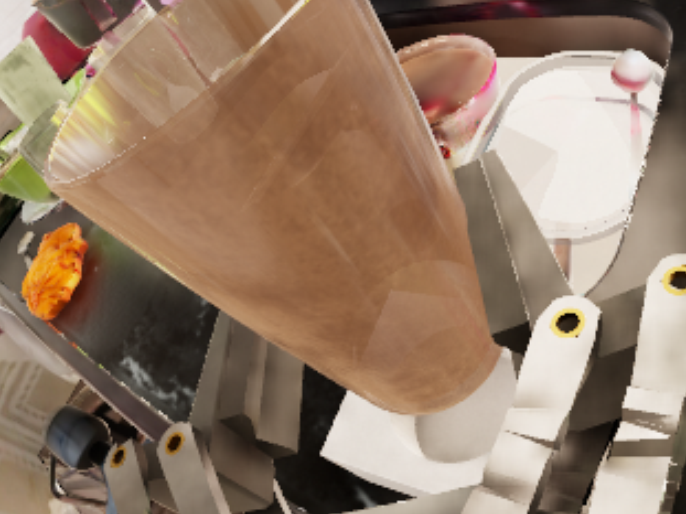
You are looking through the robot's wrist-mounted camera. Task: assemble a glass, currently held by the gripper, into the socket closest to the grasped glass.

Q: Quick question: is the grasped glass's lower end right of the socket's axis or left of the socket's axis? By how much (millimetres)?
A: Right, 6 mm

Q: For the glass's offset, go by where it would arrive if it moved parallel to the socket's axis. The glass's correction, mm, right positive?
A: -6 mm

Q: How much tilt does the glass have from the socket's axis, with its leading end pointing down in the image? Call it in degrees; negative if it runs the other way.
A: 0

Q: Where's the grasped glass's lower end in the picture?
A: (427, 338)

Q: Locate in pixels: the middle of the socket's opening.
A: (456, 391)

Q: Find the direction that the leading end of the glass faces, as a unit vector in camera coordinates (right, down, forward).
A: [0.46, 0.53, 0.72]

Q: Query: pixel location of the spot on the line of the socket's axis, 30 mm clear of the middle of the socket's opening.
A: (427, 357)

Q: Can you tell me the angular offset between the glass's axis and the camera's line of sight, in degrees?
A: 35°

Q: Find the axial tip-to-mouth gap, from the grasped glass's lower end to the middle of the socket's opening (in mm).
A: 46 mm

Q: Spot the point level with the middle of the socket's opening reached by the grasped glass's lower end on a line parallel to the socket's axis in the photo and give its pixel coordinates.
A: (471, 393)

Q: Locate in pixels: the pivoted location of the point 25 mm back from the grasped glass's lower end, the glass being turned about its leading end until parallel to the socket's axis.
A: (393, 296)

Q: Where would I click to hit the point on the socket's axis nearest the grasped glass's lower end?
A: (409, 335)

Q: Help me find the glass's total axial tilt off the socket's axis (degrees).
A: 1°
